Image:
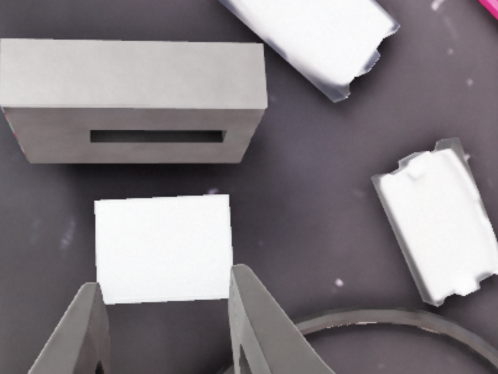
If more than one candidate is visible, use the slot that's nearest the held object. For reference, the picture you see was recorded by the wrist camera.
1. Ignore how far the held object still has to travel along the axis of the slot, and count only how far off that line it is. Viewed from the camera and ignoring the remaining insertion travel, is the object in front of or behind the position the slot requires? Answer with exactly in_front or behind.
in_front

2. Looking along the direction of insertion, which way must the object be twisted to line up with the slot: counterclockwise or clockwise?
clockwise

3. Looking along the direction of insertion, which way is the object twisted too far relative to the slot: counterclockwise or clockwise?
counterclockwise

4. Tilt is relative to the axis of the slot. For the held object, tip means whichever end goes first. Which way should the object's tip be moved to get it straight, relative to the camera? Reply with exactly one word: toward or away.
away

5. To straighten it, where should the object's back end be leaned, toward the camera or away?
It should be leaned toward the camera.

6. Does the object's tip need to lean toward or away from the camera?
It needs to lean away from the camera.
